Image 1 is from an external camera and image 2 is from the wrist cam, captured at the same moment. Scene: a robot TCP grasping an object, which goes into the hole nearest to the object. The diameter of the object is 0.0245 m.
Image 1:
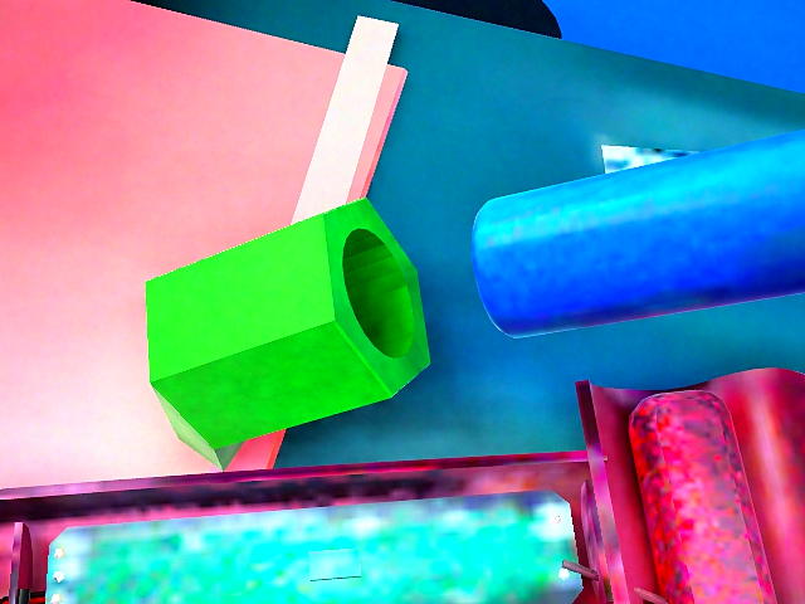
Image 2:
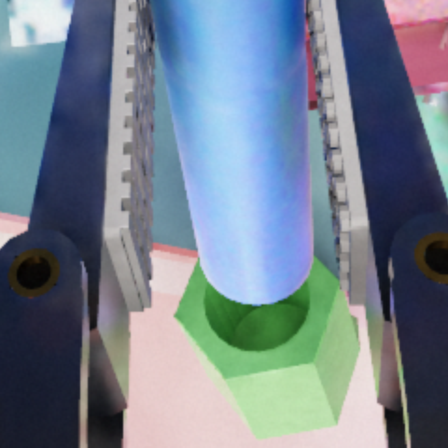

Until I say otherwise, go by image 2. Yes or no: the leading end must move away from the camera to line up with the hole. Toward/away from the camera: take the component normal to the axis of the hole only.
yes
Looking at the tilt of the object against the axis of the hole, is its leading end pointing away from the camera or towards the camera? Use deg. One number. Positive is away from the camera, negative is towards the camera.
0
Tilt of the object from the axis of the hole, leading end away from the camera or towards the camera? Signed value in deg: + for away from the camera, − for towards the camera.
0
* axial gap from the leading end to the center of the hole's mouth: 24.5 mm
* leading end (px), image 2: x=256, y=256
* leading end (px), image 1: x=495, y=270
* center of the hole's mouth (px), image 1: x=379, y=292
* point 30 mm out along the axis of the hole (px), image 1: x=524, y=243
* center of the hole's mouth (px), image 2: x=256, y=298
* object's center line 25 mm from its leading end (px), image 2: x=249, y=194
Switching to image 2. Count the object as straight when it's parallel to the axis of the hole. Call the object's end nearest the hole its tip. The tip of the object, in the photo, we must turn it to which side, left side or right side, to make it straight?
right
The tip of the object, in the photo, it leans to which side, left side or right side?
left
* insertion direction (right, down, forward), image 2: [0.28, 0.65, 0.71]
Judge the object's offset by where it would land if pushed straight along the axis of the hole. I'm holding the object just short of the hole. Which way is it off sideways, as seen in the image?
Right.
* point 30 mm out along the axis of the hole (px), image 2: x=231, y=239
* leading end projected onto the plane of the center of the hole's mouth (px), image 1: x=376, y=310
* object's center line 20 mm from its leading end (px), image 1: x=605, y=249
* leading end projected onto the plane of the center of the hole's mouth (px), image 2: x=275, y=303
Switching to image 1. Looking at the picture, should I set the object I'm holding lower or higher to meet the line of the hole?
higher
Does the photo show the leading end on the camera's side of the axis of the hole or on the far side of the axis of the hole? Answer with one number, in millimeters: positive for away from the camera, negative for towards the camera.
-3.7
